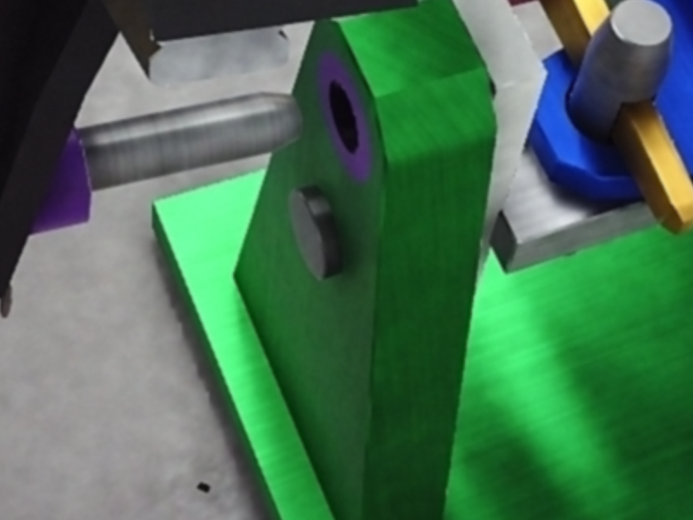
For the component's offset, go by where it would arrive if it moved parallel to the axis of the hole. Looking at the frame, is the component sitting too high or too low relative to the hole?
Too high

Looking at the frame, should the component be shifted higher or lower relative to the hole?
Lower

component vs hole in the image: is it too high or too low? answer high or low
high

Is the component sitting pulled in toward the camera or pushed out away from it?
Pulled in toward the camera, 2.0 mm.

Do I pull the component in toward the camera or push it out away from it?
Push it out away from the camera, 2.0 mm.

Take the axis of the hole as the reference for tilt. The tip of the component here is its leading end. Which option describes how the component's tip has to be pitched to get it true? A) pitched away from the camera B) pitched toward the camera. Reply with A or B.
B

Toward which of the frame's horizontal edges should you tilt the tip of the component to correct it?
Toward the top edge

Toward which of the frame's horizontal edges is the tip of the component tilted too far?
Toward the bottom edge

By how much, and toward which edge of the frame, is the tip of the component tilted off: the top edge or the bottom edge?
5° toward the bottom edge
